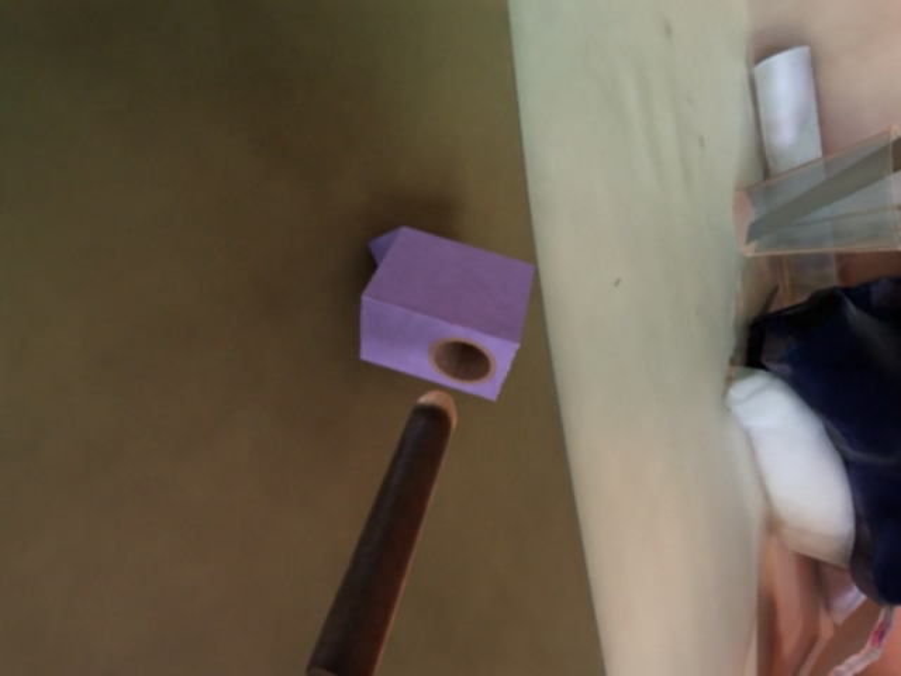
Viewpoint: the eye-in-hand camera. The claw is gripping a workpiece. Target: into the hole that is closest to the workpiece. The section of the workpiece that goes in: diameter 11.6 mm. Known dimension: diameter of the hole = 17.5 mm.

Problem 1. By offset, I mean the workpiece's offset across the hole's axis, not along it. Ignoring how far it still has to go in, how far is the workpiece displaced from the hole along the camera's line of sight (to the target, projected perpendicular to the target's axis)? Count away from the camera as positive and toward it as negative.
-5.4 mm

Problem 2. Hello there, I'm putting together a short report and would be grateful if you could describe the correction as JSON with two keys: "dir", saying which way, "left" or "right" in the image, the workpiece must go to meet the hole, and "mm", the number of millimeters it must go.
{"dir": "right", "mm": 2.7}

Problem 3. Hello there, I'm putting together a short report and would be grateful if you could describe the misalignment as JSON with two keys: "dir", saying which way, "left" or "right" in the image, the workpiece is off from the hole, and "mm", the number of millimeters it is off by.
{"dir": "left", "mm": 2.7}

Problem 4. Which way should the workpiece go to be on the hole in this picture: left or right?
right
